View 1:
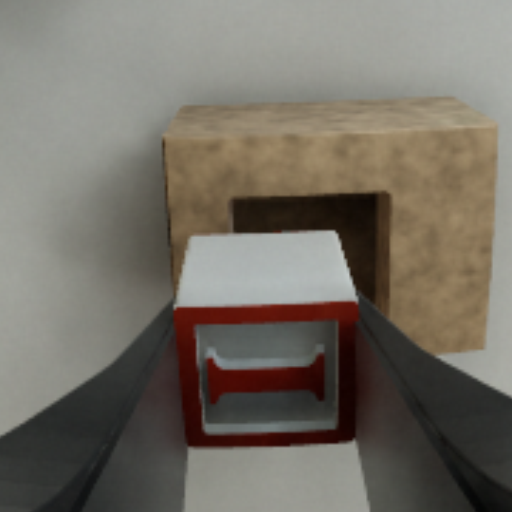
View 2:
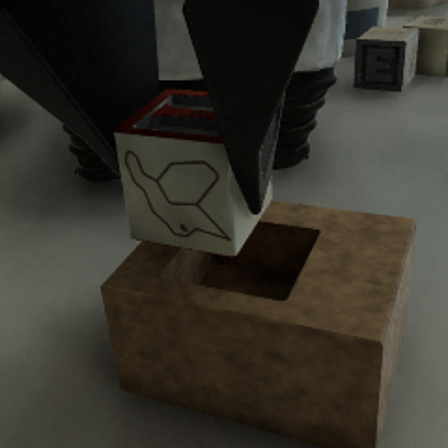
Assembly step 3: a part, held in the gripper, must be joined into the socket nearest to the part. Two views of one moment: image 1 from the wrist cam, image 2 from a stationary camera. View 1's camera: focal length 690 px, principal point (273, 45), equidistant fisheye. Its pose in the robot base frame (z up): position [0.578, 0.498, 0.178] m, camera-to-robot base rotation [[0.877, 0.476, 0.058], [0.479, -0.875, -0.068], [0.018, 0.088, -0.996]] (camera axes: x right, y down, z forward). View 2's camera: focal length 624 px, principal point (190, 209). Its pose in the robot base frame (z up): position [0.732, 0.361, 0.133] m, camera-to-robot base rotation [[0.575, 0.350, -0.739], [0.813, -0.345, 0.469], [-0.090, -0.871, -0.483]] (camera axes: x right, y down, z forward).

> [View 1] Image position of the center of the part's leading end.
(265, 298)
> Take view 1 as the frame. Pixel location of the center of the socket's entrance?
(311, 270)
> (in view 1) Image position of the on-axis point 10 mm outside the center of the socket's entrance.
(314, 289)
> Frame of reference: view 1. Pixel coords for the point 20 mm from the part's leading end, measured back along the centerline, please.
(267, 348)
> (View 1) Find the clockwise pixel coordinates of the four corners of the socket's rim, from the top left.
(227, 197), (391, 191), (388, 333), (235, 341)
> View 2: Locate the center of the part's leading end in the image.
(203, 218)
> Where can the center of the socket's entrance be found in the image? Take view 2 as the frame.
(242, 252)
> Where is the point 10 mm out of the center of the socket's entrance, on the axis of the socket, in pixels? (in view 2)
(241, 221)
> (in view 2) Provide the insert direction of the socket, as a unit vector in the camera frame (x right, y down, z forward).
[0.09, 0.87, 0.48]
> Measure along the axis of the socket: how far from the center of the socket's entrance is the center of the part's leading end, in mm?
10.2 mm
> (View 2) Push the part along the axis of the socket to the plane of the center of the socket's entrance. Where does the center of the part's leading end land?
(206, 250)
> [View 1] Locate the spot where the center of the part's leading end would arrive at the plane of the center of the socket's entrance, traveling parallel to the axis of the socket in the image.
(264, 278)
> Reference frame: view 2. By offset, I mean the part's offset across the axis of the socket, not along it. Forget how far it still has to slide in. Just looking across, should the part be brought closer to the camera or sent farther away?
closer
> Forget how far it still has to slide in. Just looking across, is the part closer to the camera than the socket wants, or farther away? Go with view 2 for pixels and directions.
farther away
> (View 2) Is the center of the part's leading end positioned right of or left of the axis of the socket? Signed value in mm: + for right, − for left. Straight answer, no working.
-10.0
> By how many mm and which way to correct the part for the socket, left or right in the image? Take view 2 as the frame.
10.0 mm right
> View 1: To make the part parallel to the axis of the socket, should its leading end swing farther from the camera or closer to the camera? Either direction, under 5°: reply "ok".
ok
